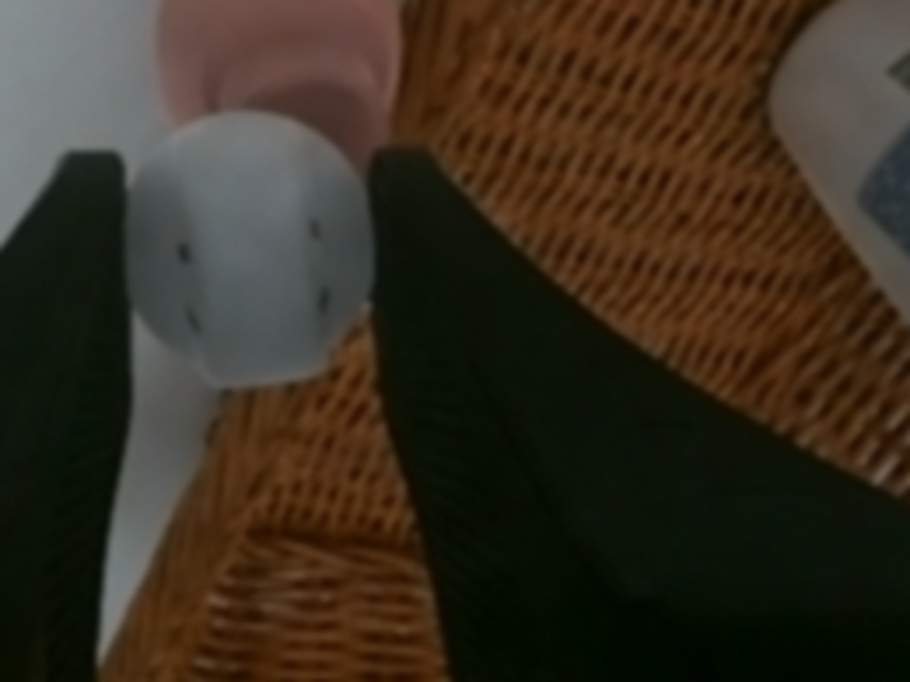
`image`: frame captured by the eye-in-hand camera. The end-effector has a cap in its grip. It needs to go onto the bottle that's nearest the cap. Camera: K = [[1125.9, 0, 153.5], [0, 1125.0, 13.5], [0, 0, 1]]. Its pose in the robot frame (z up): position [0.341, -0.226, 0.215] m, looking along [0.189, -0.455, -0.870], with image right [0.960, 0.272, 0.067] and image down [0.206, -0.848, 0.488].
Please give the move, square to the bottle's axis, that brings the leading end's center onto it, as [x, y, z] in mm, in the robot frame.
[6.4, 8.7, 0.0]
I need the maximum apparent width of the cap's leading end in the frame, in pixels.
252
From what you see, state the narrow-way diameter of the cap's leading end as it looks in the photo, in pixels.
244
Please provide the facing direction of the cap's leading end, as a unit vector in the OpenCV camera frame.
[0.01, -0.09, 1.00]
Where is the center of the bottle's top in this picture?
(309, 139)
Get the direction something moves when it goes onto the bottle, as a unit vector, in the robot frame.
[0.00, 0.00, -1.00]
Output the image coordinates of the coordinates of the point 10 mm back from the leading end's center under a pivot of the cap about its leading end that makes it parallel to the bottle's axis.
(257, 297)
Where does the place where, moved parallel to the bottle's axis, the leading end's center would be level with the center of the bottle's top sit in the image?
(234, 187)
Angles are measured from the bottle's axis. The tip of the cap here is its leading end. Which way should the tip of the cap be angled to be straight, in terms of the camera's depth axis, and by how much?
Toward the camera, 24°
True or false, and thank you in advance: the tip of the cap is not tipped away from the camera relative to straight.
False
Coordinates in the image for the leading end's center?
(244, 234)
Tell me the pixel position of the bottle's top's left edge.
(229, 159)
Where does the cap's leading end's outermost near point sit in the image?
(210, 114)
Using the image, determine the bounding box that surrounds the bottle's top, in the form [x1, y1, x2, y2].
[228, 69, 390, 204]
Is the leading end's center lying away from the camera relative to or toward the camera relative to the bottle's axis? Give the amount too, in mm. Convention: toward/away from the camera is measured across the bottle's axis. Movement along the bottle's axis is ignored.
4.2 mm away
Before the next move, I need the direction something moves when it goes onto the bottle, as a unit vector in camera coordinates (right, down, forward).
[-0.07, -0.49, 0.87]
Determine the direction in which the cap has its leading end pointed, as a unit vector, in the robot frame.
[0.18, -0.37, -0.91]
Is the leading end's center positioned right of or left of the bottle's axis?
left
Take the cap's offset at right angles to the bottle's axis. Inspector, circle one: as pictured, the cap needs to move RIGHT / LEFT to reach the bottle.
Right
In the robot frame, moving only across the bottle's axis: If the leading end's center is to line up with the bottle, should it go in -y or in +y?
+y
